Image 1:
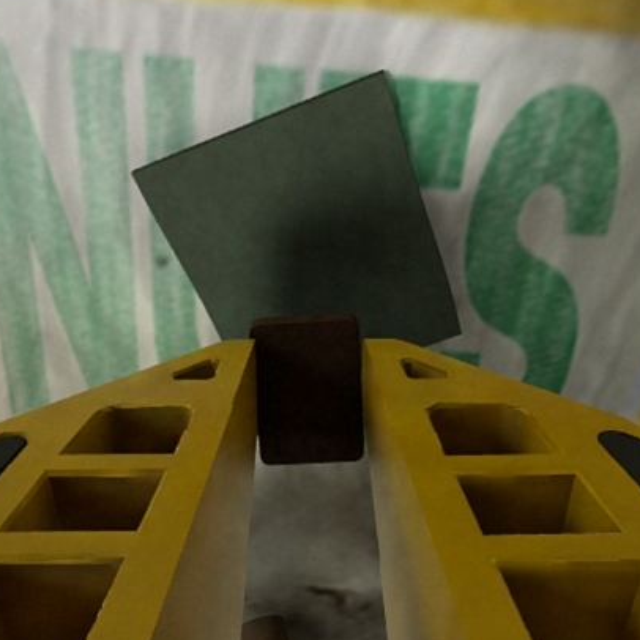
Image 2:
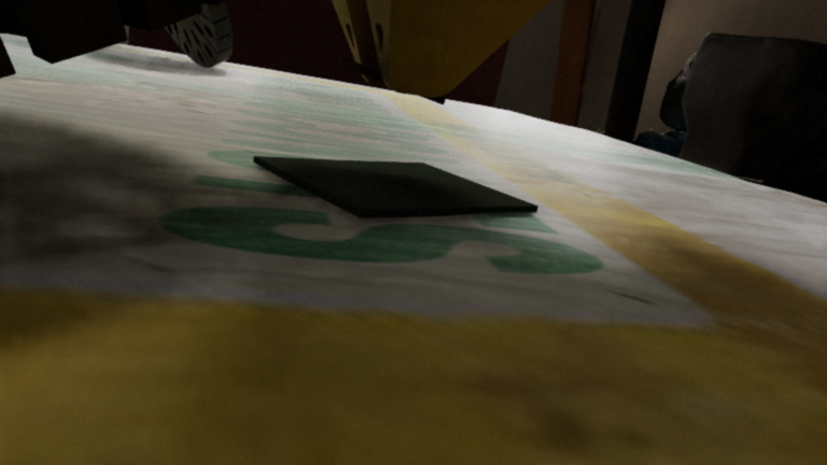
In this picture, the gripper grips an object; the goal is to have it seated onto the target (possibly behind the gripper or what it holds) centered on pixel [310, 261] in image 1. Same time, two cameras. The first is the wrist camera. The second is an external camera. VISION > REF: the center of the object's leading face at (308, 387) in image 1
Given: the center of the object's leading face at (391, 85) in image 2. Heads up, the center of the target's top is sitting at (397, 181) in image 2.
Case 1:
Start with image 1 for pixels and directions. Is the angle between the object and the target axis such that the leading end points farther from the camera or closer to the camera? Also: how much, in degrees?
10 deg farther
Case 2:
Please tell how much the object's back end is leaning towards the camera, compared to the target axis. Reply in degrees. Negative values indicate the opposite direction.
10
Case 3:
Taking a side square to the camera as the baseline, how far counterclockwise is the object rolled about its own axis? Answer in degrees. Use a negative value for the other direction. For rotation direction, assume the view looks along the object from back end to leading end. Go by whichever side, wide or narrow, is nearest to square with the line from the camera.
3
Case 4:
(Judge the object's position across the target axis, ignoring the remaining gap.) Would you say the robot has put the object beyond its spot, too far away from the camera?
Yes
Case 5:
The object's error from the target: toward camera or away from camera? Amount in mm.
Away from camera, 5.8 mm.
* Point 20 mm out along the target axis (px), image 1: (308, 337)
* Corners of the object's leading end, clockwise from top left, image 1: (249, 317), (357, 312), (364, 452), (261, 457)
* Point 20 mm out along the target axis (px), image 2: (411, 105)
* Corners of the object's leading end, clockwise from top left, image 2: (339, 64), (422, 95), (445, 105), (355, 72)
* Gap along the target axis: 24.1 mm
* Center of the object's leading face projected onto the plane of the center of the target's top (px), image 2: (376, 179)
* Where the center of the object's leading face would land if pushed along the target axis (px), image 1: (310, 287)
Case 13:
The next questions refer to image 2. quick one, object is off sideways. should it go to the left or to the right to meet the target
to the right
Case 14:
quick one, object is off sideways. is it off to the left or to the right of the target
to the left
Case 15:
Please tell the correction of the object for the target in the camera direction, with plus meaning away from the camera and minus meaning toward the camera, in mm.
+1.7 mm
